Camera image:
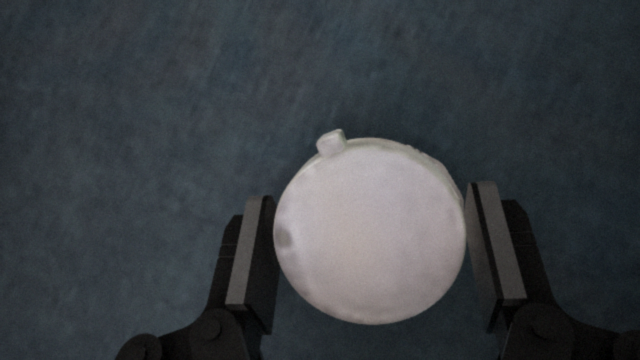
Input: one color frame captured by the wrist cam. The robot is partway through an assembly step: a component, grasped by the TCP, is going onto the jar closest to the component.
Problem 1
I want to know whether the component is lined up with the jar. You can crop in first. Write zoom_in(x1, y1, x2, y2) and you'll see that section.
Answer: zoom_in(230, 30, 560, 360)
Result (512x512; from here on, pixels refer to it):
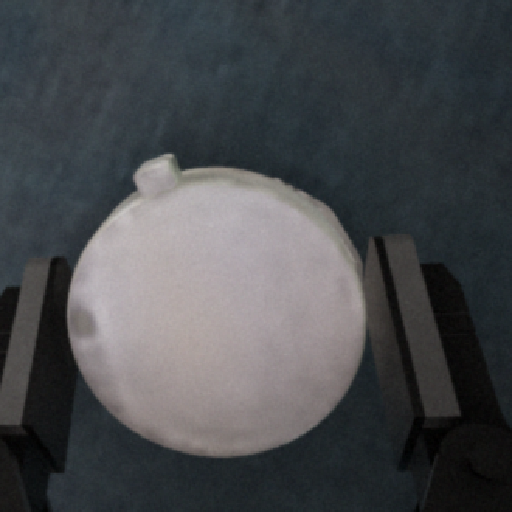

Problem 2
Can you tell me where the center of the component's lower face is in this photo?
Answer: (214, 300)

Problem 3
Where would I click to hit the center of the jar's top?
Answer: (243, 291)

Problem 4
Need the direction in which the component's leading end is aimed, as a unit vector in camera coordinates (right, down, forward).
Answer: [0.15, -0.27, 0.95]

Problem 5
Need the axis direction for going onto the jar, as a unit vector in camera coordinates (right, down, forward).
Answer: [0.15, -0.06, 0.99]

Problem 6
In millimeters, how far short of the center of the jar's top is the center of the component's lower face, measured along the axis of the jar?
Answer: Hard to tell when looking along the axis: probably 8 to 24 mm. A side view would help.

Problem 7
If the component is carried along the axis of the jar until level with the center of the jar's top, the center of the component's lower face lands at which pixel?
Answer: (217, 288)

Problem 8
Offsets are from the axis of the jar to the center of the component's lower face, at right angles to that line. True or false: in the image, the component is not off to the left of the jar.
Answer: False

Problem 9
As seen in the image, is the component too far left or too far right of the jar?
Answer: Too far left

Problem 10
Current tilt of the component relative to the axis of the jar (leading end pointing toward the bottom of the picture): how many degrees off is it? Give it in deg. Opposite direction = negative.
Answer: -12

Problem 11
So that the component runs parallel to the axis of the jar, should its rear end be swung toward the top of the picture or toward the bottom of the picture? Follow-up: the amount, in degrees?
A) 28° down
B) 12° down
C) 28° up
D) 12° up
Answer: D

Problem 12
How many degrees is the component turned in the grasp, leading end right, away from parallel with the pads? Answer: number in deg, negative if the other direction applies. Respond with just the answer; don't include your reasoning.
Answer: 0

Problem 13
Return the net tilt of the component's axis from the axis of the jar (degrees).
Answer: 12°
